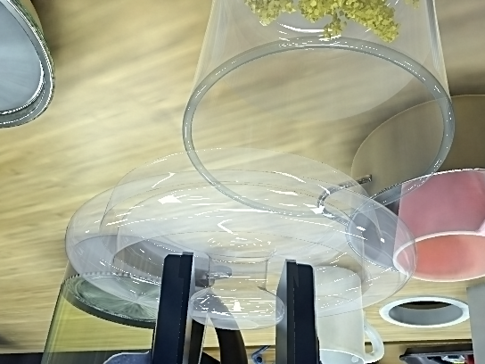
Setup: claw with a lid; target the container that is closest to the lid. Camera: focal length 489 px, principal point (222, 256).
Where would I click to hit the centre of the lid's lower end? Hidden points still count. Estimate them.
(240, 218)

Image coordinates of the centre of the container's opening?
(311, 150)

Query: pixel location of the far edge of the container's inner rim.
(300, 215)

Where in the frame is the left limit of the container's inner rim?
(190, 143)

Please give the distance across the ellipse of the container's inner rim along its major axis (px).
254 px

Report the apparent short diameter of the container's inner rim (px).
165 px

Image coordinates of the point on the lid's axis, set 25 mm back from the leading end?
(236, 305)

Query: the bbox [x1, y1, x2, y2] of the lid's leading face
[110, 145, 374, 262]

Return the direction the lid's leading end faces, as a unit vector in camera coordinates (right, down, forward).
[0.06, -0.93, 0.35]

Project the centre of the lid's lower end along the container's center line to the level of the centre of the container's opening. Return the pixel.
(252, 117)

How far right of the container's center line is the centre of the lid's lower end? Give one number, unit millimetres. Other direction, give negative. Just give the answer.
-19.3

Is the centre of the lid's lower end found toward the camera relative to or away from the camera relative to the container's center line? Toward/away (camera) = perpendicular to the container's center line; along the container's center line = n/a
toward

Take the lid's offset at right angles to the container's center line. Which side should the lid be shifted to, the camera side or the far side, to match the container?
The far side, 13.9 mm.

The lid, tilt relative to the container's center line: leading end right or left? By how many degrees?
left, 3°

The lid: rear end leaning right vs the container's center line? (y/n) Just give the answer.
yes

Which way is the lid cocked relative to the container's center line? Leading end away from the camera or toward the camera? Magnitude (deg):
toward, 6°

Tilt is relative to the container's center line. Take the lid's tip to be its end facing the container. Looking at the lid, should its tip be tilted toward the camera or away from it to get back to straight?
away
